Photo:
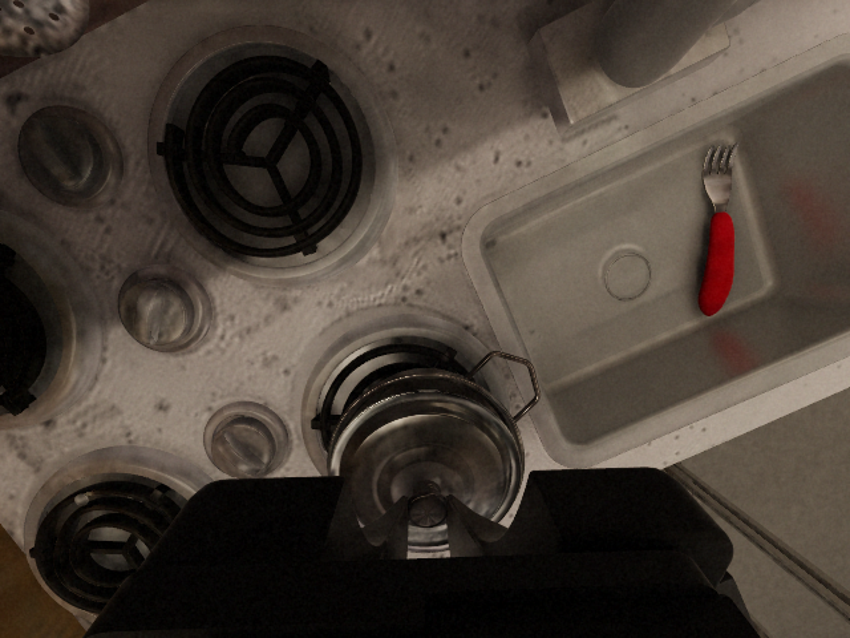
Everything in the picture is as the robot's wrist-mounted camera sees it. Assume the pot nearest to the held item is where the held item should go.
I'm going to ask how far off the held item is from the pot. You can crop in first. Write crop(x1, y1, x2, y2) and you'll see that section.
crop(220, 280, 550, 610)
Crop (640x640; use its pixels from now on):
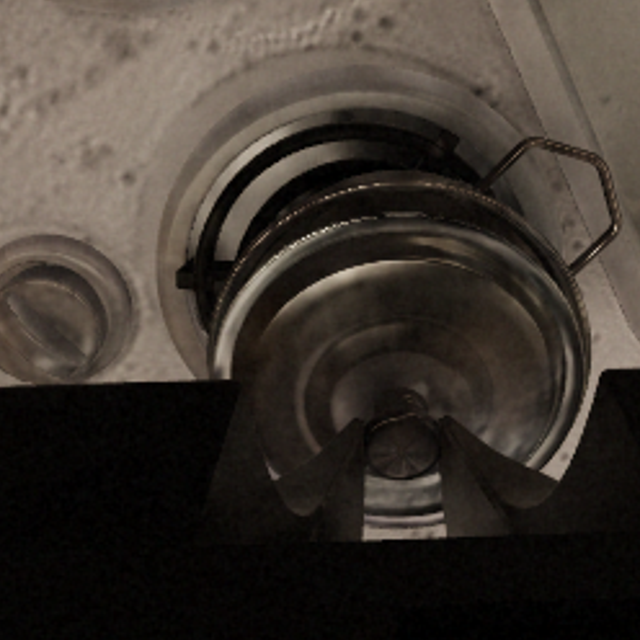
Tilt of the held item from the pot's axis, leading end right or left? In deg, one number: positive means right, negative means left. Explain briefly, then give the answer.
Leading end at (399, 379)
20 mm back along its center line: (401, 446)
If it were straight, that would be at (402, 439)
The difference has a component of 0.5 px left
At about 4.63 px/mm, that's 0.5 / 4.63 = 0.1 mm
Its rear end leans asin(0.1 / 20) = 0° that way
Answer: 0
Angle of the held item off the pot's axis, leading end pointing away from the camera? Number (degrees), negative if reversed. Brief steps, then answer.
If it were straight, the held item would be seen about 35° from end-on
It's seen about 41° from end-on
Its rear end leans 41 - 35 = 6° away from the camera, so its leading end points towards the camera
Answer: -6
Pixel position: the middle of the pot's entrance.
(400, 363)
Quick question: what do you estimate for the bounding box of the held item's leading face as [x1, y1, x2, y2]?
[214, 211, 583, 524]
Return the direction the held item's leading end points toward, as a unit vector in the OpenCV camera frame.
[-0.02, -0.25, 0.97]
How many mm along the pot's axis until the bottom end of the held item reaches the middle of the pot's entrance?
7.4 mm
